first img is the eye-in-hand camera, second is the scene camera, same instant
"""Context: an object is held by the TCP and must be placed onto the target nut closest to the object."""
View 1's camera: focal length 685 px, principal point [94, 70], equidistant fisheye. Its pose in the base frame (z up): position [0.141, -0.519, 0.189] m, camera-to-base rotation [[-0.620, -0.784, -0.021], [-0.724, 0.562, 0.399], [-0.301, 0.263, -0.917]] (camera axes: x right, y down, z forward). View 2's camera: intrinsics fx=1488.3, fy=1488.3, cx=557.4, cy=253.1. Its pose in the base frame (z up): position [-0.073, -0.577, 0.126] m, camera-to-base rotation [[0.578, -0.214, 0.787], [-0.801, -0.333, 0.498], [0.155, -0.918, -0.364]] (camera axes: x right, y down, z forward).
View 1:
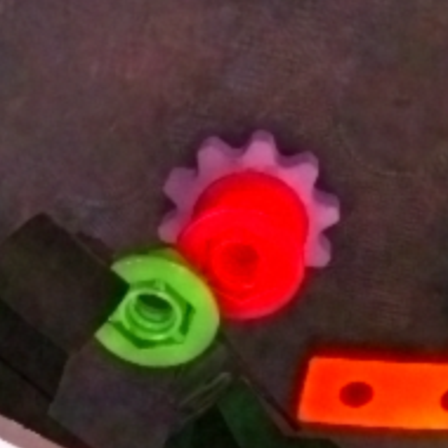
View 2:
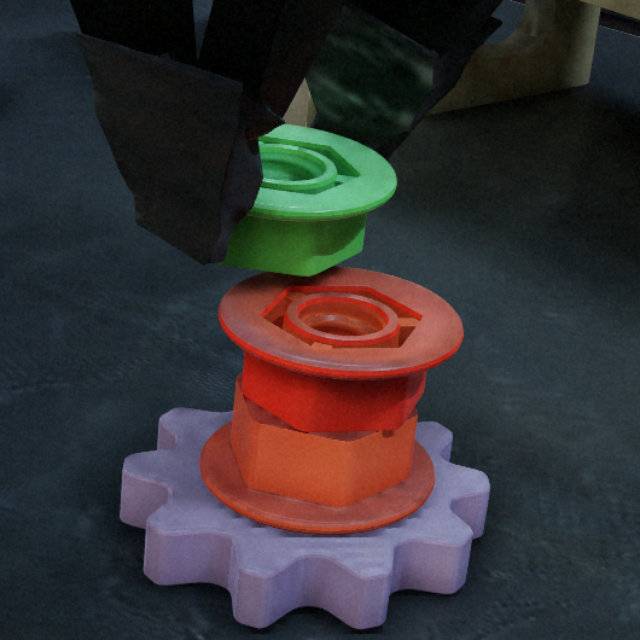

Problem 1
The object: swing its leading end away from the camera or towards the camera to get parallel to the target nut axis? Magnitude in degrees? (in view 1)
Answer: towards, 1°
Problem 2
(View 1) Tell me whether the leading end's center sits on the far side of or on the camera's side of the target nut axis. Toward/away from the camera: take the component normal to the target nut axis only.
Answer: far side
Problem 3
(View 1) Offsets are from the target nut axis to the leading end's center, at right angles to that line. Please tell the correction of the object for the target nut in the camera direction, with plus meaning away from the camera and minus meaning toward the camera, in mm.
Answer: -12.4 mm
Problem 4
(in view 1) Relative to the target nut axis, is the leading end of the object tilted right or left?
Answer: left
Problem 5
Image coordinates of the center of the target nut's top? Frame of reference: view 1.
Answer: [237, 266]
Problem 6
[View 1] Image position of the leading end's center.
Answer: [158, 288]
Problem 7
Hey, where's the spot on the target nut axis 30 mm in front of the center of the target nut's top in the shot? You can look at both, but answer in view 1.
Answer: [220, 335]
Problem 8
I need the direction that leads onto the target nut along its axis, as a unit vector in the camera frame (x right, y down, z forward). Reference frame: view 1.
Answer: [0.30, -0.26, 0.92]
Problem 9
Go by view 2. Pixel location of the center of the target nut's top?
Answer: [343, 311]
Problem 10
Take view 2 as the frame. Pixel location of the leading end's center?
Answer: [274, 238]
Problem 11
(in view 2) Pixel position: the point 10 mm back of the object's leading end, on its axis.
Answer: [280, 178]
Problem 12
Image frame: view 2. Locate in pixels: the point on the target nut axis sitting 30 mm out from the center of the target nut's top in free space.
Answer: [366, 112]
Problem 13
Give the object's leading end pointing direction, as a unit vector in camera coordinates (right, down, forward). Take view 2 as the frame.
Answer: [-0.17, 0.90, 0.40]
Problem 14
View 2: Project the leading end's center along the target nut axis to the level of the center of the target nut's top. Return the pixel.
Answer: [273, 253]
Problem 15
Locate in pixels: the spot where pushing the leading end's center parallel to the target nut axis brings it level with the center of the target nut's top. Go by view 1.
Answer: [161, 283]
